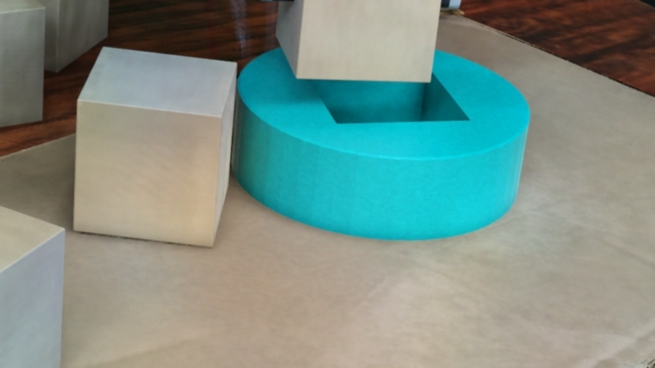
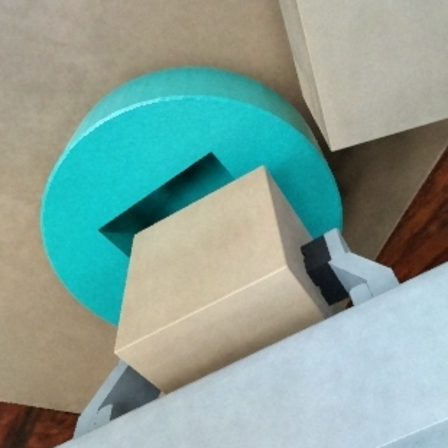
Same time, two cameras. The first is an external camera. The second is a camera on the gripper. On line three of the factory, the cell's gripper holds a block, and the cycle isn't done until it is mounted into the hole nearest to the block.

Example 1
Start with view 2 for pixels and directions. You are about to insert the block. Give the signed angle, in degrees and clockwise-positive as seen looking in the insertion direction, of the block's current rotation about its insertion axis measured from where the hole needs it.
+5.4°
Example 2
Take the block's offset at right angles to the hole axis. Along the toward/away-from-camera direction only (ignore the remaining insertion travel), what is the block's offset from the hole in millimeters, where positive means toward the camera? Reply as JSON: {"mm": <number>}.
{"mm": 4.8}
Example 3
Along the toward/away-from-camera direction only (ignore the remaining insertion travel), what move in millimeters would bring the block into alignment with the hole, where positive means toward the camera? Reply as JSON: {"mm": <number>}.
{"mm": -4.8}
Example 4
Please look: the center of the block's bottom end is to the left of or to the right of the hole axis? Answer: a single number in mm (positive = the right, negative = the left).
16.1
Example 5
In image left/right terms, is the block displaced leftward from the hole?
No
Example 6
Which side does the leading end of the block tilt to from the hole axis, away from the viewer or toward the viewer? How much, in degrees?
3.3° toward
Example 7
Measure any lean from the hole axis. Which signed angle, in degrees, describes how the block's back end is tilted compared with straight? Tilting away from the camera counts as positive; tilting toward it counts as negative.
+3.3°
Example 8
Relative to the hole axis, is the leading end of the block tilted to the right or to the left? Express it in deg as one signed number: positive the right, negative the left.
-1.4
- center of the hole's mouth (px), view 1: (384, 93)
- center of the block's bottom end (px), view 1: (350, 58)
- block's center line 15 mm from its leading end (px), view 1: (354, 27)
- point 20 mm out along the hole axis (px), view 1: (389, 53)
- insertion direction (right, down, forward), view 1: [-0.10, 0.89, 0.45]
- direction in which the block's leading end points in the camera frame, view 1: [-0.10, 0.92, 0.39]
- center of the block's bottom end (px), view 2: (235, 247)
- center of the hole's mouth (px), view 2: (198, 237)
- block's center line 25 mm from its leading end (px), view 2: (240, 289)
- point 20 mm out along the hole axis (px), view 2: (197, 265)
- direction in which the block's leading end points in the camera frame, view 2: [-0.14, -0.54, 0.83]
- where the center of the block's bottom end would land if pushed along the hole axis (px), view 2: (233, 227)
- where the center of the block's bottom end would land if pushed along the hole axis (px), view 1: (347, 89)
